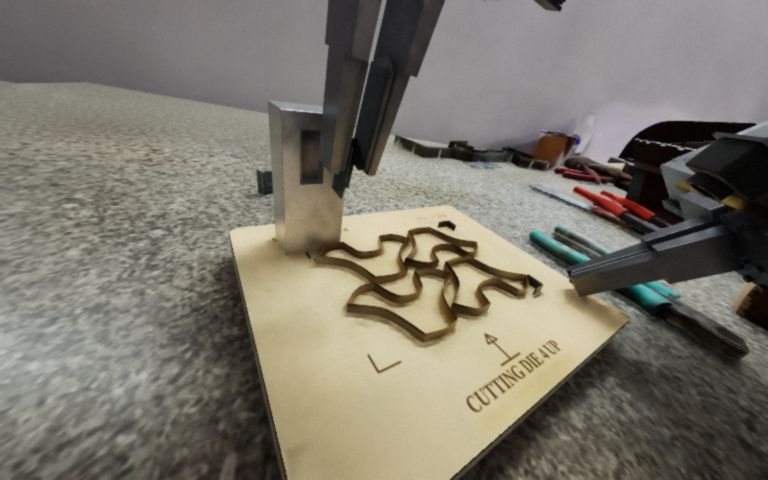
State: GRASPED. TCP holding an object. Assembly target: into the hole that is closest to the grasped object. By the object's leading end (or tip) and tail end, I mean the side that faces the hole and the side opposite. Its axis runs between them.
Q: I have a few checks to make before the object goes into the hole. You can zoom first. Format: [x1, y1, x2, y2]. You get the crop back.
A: [260, 80, 390, 210]
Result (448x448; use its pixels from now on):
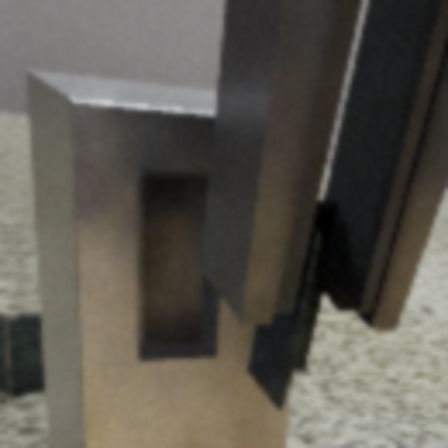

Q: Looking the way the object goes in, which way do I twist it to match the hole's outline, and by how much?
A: Counterclockwise, 4.4°

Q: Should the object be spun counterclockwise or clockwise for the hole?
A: Counterclockwise

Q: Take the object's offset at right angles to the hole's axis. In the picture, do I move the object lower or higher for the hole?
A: Move it lower in the picture.

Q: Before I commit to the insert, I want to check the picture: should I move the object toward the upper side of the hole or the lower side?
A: Move it toward the lower side in the picture.

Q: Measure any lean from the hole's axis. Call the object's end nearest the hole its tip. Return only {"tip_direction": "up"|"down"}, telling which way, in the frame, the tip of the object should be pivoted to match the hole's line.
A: {"tip_direction": "down"}

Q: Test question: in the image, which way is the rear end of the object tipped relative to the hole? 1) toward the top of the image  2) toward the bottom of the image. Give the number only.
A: 2
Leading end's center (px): (291, 287)
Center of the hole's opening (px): (180, 270)
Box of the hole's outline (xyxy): [138, 169, 225, 361]
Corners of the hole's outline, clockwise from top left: (138, 169), (225, 174), (217, 357), (139, 361)
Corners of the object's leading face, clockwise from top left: (278, 193), (341, 202), (302, 368), (244, 367)
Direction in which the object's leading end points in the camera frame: [-0.50, -0.61, 0.62]
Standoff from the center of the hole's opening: 20.5 mm
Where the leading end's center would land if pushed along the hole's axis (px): (233, 245)
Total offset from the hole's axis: 9.1 mm
